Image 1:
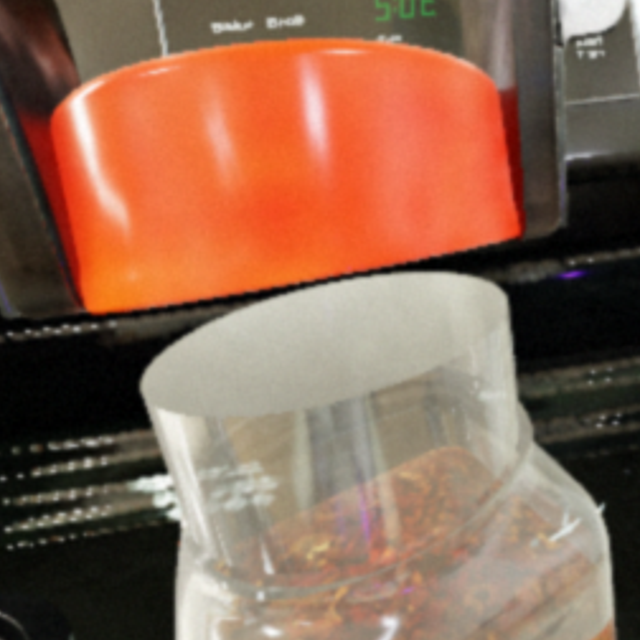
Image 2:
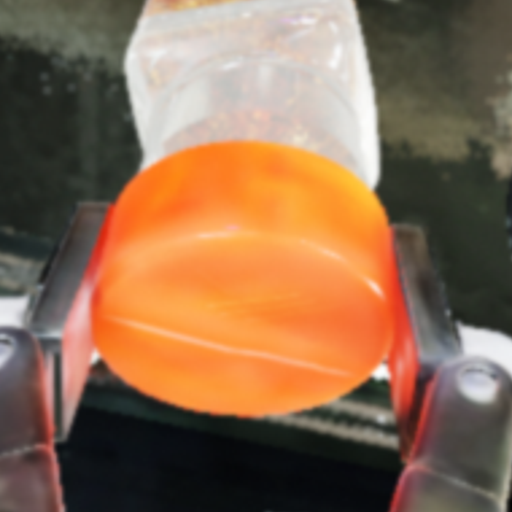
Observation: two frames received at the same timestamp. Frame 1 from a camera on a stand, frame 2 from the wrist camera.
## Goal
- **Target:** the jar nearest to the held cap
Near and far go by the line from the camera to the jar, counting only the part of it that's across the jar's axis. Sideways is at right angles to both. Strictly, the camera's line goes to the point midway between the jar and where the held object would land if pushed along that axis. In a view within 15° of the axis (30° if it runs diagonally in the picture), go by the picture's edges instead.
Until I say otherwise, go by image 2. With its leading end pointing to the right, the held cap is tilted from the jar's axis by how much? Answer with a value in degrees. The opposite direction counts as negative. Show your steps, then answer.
Leading end at (250,239)
20 mm back along its center line: (243,328)
If it were straight, that would be at (246,314)
The difference has a component of 2.3 px to the left
At about 5.6 px/mm, that's 2.3 / 5.6 = 0.4 mm
Its back end leans asin(0.4 / 20) = 1° that way, so its leading end points to the right
Answer: 1
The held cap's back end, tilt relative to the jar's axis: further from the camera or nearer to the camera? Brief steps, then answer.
Leading end at (250,239)
20 mm back along its center line: (243,328)
If it were straight, that would be at (246,314)
The difference has a component of 15.3 px further from the camera
At about 4.17 px/mm, that's 15.3 / 4.17 = 3.7 mm
Its back end leans asin(3.7 / 20) = 11° that way, so its leading end points nearer to the camera
Answer: Further
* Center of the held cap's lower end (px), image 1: (331,269)
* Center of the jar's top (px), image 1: (340,320)
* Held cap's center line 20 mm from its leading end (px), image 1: (305,131)
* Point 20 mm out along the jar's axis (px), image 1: (312,186)
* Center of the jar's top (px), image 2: (252,213)
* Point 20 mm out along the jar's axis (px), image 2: (249,282)
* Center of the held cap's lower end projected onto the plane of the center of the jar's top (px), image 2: (251,214)
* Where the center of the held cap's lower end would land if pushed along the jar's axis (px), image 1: (342,320)
